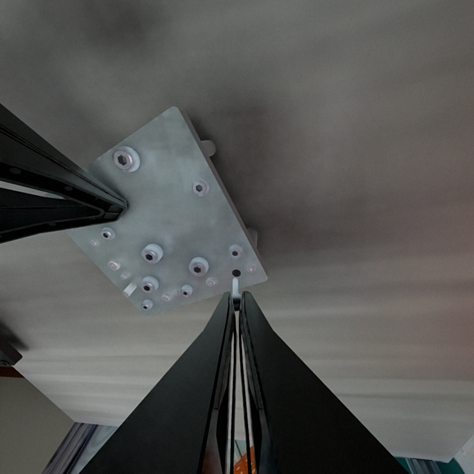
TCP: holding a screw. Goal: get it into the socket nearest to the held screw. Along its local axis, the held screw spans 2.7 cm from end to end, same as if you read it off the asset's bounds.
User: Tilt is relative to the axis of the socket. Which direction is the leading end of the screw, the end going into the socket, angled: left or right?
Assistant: left

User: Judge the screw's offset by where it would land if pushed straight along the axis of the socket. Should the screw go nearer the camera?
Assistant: No

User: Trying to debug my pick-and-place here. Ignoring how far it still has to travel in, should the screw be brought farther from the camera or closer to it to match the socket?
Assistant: Farther

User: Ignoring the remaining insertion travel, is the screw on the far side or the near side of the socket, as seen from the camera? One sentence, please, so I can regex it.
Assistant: It is on the near side.

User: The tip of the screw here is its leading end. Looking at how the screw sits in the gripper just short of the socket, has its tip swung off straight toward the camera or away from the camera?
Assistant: Its tip has swung 14° away from the camera.

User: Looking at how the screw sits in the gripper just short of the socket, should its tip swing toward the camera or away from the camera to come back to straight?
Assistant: Its tip should swing 14° toward the camera.

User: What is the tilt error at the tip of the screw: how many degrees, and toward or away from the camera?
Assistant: 14° away from the camera
